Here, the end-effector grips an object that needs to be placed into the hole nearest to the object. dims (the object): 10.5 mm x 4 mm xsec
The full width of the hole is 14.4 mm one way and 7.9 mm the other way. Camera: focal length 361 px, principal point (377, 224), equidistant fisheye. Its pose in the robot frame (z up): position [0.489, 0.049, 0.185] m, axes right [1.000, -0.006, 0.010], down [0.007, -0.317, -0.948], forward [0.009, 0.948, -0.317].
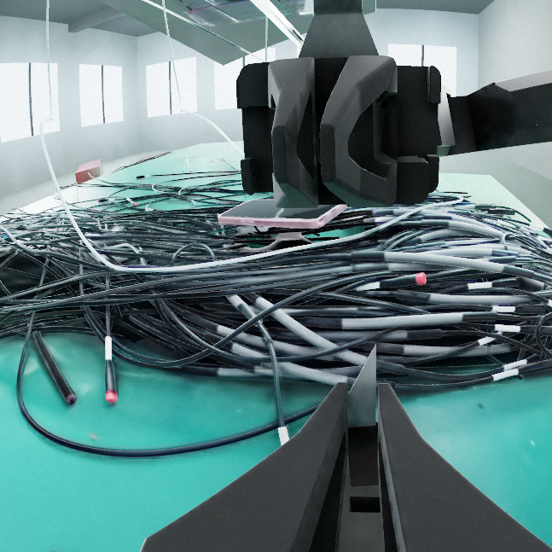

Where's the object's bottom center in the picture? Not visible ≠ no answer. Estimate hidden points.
(365, 483)
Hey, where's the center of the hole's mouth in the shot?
(366, 504)
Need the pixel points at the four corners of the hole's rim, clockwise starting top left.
(349, 496), (384, 496), (384, 512), (348, 511)
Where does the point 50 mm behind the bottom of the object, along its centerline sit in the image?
(362, 385)
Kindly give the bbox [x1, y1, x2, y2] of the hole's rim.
[348, 496, 384, 512]
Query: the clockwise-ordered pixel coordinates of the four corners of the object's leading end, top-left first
(350, 480), (379, 478), (380, 486), (350, 488)
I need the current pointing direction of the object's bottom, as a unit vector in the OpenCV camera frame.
[0.00, 0.96, 0.28]
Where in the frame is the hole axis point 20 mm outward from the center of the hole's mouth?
(366, 482)
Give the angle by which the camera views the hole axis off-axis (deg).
27°
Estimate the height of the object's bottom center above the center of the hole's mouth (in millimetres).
26.1 mm
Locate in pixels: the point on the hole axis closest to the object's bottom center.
(366, 474)
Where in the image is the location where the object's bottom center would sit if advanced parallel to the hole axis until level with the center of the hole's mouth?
(366, 512)
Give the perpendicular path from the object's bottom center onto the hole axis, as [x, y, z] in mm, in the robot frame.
[0.2, 4.1, 0.0]
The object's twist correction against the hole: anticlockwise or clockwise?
The twist correction is clockwise.
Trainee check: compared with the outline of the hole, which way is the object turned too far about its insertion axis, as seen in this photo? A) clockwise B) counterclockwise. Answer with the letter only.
B
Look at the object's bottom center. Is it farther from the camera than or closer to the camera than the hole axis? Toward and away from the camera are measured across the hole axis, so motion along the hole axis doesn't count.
closer
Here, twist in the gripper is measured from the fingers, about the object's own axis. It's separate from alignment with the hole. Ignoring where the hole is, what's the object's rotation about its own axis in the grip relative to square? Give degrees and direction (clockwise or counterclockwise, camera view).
6° counterclockwise
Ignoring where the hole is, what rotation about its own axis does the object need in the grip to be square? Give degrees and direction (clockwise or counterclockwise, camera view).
6° clockwise
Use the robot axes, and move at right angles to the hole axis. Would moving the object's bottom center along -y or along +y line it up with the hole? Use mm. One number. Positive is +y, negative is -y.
4.1
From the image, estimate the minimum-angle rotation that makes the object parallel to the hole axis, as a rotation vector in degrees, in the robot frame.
[2, 0, 0]
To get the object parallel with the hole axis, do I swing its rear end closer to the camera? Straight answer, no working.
yes
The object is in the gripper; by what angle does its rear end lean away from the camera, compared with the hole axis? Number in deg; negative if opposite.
3
